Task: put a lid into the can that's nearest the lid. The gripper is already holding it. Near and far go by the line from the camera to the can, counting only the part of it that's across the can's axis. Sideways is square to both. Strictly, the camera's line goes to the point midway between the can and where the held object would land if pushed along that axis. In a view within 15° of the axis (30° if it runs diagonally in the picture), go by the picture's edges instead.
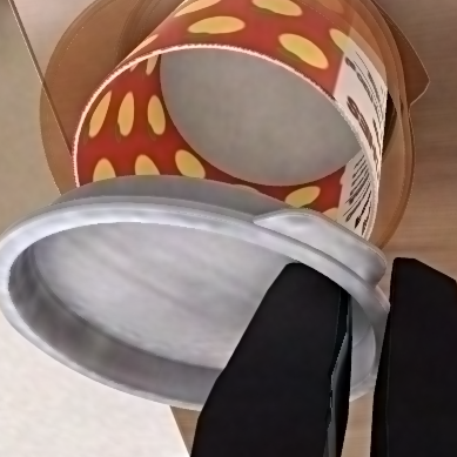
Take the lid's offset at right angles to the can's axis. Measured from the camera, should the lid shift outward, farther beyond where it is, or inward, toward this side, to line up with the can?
Inward
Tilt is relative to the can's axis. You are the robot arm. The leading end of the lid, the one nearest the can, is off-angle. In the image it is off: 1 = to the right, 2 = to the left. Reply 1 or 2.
2
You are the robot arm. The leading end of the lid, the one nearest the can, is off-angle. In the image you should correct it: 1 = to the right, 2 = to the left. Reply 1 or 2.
1
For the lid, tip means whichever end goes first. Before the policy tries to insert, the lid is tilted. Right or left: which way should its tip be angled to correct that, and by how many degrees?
Right, 7.6 degrees
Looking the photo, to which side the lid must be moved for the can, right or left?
Left
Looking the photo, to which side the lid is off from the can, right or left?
Right
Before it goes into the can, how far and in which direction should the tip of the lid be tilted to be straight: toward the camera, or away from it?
17.5° away from the camera
